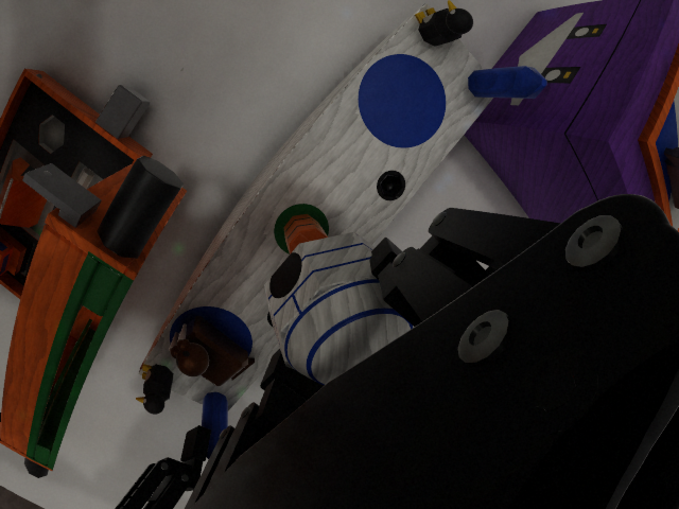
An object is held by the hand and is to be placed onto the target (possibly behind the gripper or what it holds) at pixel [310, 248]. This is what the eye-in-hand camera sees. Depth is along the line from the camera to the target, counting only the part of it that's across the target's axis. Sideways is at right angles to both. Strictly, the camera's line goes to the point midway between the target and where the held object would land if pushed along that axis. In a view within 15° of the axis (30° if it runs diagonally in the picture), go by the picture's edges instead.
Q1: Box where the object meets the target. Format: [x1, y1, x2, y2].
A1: [230, 190, 430, 390]
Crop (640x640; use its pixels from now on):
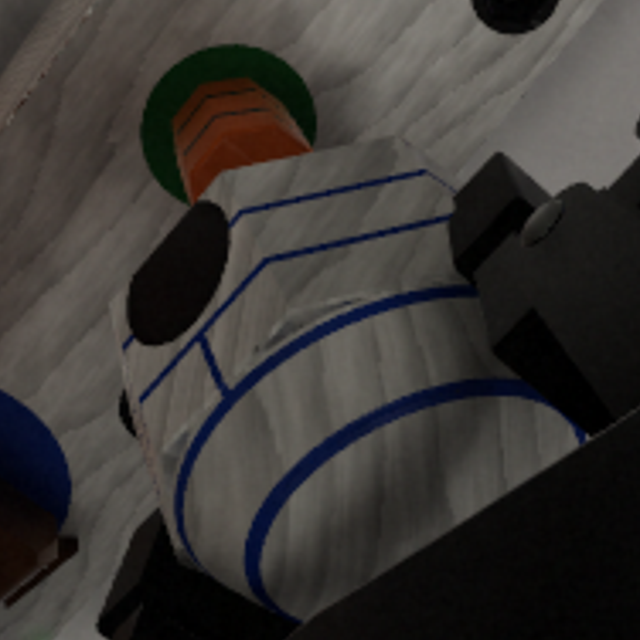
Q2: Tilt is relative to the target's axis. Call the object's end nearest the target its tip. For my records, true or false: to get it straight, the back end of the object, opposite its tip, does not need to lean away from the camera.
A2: True
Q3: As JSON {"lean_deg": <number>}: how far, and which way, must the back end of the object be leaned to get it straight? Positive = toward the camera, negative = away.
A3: {"lean_deg": 14}
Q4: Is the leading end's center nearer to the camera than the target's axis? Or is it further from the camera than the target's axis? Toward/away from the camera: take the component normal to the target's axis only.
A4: Further
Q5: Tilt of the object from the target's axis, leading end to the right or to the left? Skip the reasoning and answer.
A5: Left
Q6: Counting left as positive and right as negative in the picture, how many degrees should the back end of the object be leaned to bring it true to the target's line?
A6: 2°
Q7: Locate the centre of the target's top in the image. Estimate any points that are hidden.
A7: (256,188)
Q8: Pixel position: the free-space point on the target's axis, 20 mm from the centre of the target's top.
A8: (290,260)
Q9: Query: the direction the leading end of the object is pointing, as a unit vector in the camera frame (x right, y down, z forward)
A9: [-0.35, -0.55, 0.76]
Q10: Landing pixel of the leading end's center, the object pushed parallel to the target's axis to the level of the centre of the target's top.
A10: (264,206)
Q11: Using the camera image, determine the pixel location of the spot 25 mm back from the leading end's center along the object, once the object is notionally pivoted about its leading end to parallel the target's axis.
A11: (389,470)
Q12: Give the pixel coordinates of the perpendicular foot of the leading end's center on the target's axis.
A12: (307,296)
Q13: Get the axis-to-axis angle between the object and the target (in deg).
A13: 14 degrees
